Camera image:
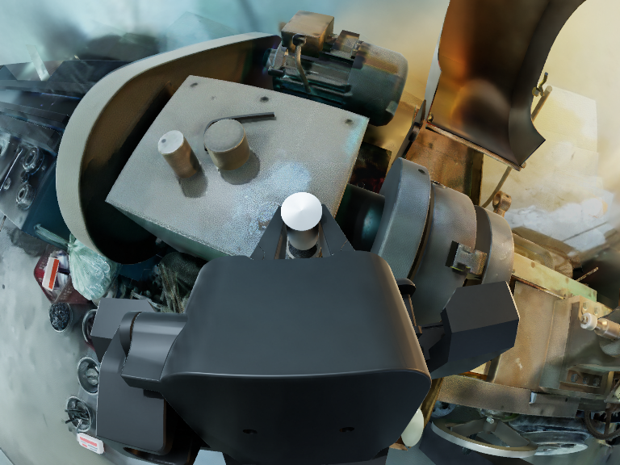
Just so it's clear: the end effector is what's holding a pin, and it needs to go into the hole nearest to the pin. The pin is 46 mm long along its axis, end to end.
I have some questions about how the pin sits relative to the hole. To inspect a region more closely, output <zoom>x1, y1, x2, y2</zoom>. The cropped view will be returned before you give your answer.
<zoom>260, 190, 360, 290</zoom>
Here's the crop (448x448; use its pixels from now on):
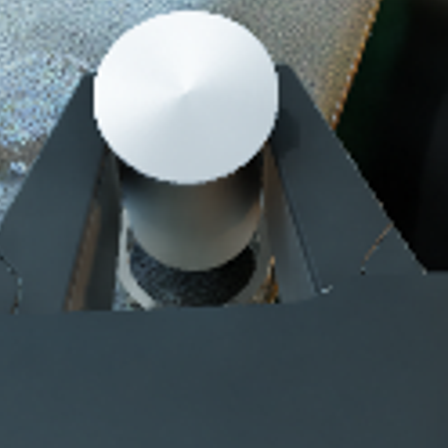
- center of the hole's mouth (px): [192, 246]
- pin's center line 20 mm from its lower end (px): [190, 164]
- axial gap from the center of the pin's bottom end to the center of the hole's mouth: 3.3 mm
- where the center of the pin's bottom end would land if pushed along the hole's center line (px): [194, 213]
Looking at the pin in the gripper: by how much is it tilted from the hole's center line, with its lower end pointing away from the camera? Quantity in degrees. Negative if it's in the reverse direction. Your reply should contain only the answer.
0
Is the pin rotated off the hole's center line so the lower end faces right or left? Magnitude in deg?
1 degree right
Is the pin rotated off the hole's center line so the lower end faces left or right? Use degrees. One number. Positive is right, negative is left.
1
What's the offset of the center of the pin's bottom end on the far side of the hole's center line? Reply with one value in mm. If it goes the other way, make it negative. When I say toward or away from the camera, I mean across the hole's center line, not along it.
5.1
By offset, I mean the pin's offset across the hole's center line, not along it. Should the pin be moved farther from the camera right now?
No
